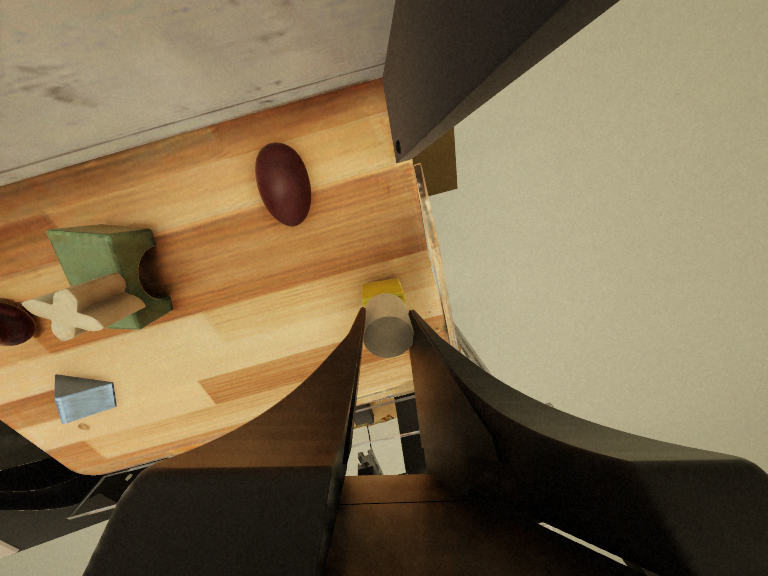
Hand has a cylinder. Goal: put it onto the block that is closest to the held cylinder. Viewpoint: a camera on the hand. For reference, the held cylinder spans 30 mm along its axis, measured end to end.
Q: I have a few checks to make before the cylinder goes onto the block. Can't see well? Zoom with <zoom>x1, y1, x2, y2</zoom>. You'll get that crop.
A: <zoom>340, 250, 440, 350</zoom>
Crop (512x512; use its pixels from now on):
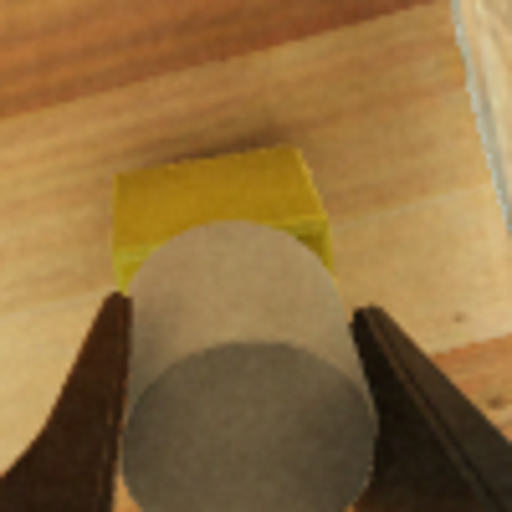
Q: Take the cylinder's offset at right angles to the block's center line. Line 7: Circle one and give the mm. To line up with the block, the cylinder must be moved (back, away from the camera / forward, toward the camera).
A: Back, away from the camera, 3 mm
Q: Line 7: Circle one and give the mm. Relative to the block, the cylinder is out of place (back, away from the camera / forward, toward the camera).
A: Forward, toward the camera, 3 mm
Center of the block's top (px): [234, 329]
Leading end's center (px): [230, 317]
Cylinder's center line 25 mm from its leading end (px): [245, 426]
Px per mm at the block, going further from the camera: 6.5
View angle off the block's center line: 29.5°
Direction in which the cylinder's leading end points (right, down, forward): [-0.06, -0.39, 0.92]
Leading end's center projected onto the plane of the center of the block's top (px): [228, 309]
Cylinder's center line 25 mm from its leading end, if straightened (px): [250, 424]
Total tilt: 1.5°
